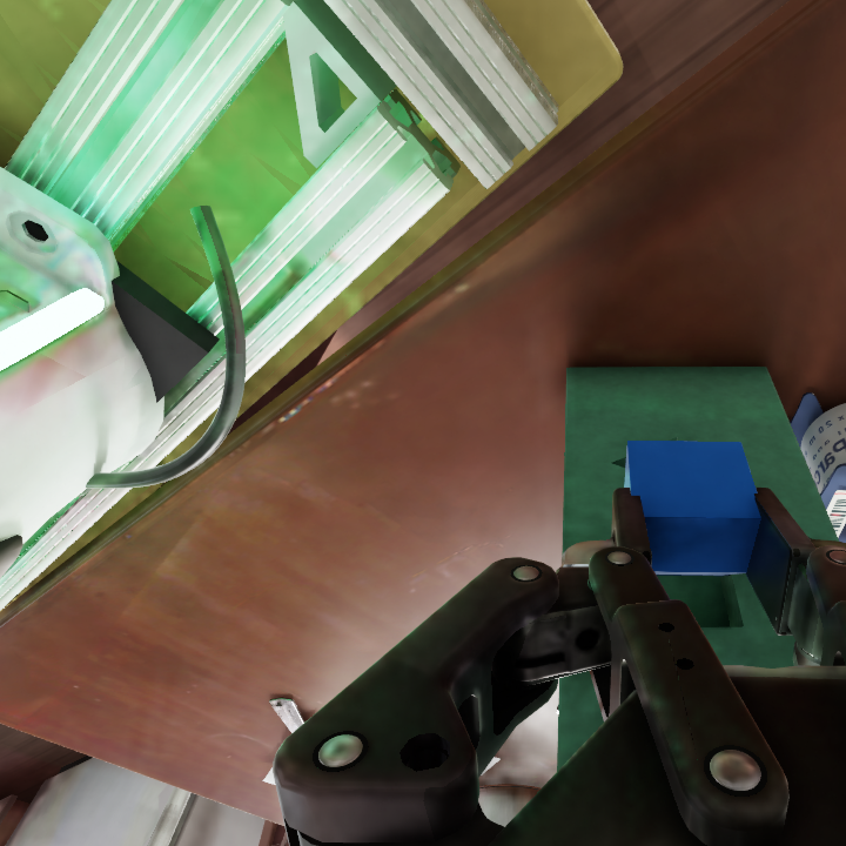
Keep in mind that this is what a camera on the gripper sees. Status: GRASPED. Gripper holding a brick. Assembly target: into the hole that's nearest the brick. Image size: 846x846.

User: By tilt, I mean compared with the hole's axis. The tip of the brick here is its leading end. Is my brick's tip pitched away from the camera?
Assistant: No.
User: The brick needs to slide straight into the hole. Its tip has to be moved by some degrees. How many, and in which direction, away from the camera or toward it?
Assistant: 3 degrees, away from the camera.
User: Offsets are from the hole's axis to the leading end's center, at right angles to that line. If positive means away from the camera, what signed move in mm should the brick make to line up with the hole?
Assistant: +8 mm
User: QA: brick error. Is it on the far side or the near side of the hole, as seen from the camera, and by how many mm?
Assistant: Near side, 8 mm
